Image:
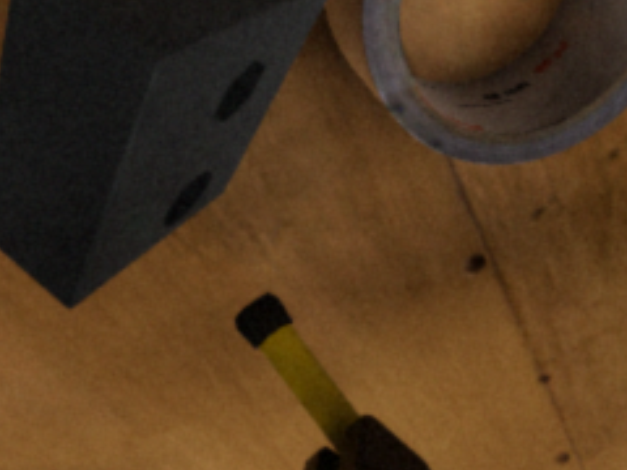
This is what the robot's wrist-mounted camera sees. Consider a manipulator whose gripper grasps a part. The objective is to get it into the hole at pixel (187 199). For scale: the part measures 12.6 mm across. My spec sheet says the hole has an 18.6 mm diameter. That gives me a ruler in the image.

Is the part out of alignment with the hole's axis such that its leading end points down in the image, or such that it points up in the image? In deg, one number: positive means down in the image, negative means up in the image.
-12
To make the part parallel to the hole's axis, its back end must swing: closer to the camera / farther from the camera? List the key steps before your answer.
If it were straight, the part would be seen about 86° from end-on
It's seen about 79° from end-on
Its back end leans 86 - 79 = 7° closer to the camera, so its leading end points farther from the camera
Final answer: Farther
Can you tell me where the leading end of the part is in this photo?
(252, 306)
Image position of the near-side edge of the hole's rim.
(181, 192)
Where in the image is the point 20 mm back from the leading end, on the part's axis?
(302, 373)
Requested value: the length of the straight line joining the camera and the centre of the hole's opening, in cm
18.4 cm
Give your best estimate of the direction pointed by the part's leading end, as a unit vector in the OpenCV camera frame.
[-0.60, -0.77, 0.21]
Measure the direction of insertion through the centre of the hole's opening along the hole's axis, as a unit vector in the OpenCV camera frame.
[-0.76, -0.64, 0.09]
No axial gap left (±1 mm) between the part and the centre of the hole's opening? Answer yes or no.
No
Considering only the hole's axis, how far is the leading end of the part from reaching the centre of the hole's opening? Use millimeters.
32.4 mm
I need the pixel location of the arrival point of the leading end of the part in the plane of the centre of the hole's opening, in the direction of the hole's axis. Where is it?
(152, 221)
